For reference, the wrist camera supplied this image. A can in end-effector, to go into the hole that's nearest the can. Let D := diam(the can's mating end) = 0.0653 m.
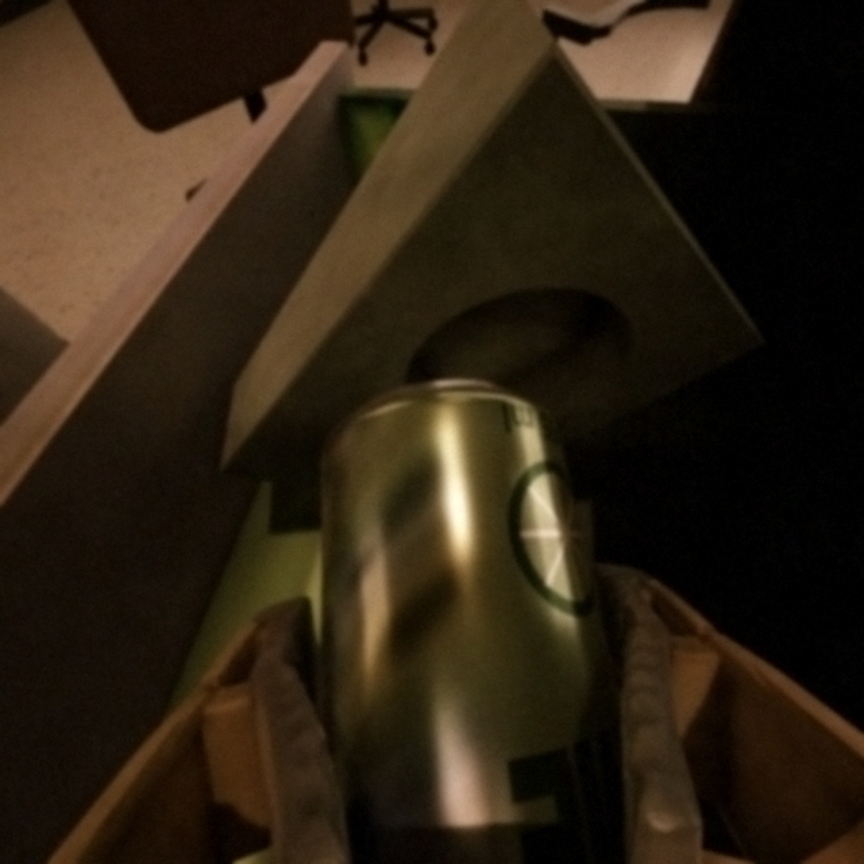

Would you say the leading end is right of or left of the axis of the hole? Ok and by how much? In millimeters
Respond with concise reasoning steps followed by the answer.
Leading end at (436, 419), hole at (515, 378)
Gap along the axis ≈ 11.2 mm
Pushed straight in, it lands at (432, 388)
Its miss has a component of 82.7 px left
Scale that way ≈ 3.26 px/mm
Offset = 82.7 / 3.26 = 25.4 mm
=> 25.4 mm left

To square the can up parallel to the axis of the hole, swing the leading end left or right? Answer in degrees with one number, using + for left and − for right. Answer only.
2

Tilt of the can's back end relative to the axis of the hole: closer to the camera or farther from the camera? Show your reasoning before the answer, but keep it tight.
If it were straight, the can would be seen about 58° from end-on
It's seen about 67° from end-on
Its back end leans 67 - 58 = 9° farther from the camera, so its leading end points closer to the camera
=> farther

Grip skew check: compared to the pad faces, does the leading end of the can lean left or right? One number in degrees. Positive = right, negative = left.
-1

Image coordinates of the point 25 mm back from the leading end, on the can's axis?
(446, 503)

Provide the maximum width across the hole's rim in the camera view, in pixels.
235

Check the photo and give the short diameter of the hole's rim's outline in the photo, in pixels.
135

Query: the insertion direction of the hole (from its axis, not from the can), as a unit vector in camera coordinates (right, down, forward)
[-0.11, -0.86, 0.50]

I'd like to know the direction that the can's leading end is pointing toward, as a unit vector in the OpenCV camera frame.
[-0.10, -0.93, 0.36]

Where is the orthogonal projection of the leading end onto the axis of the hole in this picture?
(523, 408)

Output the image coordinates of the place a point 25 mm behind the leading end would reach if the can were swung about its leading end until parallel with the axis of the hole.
(447, 499)
